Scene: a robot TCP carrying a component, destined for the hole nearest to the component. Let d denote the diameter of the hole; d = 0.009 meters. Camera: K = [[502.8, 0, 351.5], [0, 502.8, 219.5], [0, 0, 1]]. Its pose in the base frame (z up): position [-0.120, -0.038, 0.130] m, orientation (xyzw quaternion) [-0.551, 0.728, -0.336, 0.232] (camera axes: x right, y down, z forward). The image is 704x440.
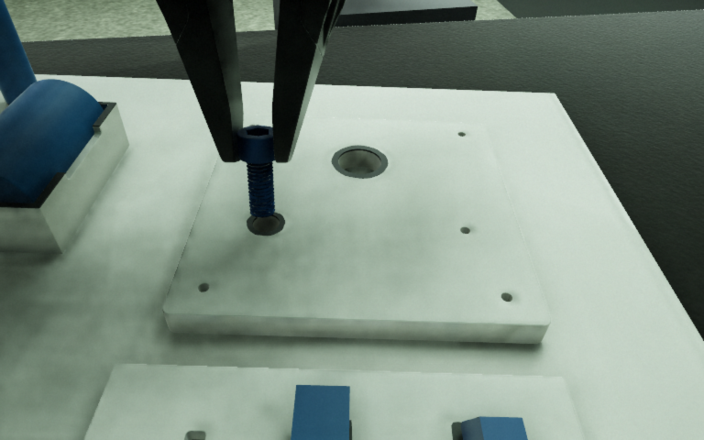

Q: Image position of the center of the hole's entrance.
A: (266, 222)
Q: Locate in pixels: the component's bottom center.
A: (262, 212)
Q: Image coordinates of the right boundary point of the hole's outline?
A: (279, 221)
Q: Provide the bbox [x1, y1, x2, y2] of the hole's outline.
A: [252, 214, 279, 231]
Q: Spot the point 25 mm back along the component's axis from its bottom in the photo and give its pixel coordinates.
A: (258, 141)
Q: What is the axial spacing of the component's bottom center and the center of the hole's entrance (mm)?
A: 5.2 mm
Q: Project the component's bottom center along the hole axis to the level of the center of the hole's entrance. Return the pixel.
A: (263, 224)
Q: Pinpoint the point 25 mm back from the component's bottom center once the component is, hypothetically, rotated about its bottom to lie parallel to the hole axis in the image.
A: (255, 149)
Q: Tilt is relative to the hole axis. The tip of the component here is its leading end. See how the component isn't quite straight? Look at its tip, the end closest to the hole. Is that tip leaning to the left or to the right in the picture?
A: Left
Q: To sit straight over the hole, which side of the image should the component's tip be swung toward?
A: Right
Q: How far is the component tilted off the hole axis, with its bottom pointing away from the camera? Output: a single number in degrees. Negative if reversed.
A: -12
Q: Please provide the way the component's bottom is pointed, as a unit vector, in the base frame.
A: [-0.20, 0.06, -0.98]
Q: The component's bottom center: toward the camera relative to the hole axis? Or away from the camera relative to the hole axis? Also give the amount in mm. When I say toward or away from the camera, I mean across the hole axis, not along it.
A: toward, 0.6 mm
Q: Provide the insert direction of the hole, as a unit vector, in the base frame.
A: [0.00, 0.00, -1.00]
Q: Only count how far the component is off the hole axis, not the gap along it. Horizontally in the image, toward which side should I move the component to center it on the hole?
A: The right.
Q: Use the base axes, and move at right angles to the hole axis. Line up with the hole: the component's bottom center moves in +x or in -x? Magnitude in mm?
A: +x, 0.5 mm
